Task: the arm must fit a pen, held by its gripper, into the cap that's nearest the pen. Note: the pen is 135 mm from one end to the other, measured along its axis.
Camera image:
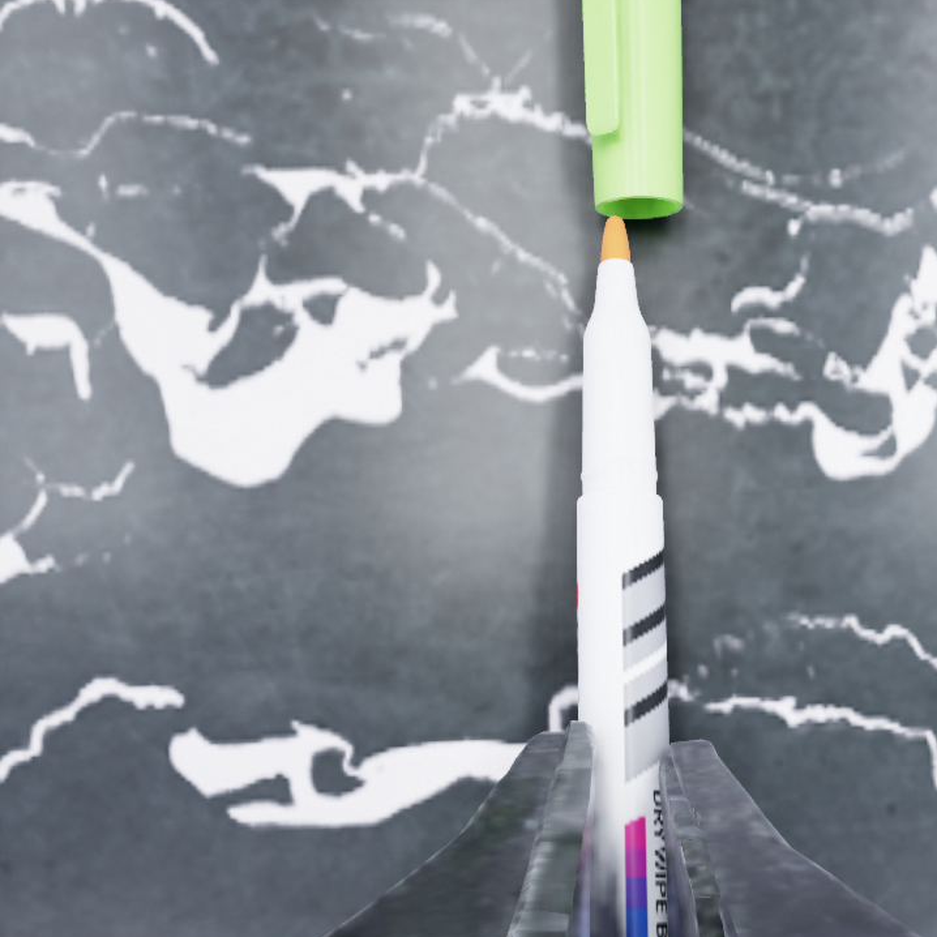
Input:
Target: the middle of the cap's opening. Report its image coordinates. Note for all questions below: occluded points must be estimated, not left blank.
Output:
(639, 208)
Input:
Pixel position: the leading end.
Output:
(614, 217)
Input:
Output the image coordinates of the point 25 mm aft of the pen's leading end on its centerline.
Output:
(618, 412)
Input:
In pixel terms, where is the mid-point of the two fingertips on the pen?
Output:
(622, 714)
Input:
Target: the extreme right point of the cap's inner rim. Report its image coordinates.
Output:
(677, 207)
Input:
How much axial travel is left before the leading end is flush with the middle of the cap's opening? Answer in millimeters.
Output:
1.8 mm
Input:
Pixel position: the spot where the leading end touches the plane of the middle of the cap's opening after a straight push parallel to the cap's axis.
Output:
(614, 202)
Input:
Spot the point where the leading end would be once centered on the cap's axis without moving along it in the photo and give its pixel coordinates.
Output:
(639, 223)
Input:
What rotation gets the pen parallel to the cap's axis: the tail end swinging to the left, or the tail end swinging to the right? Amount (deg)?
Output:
0 degrees
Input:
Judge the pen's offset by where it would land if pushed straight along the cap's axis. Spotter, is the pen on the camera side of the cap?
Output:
Yes
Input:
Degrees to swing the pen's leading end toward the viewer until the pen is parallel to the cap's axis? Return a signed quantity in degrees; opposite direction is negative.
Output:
16
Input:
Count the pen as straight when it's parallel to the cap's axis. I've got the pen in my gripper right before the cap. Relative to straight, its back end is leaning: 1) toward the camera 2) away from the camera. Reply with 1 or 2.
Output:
1
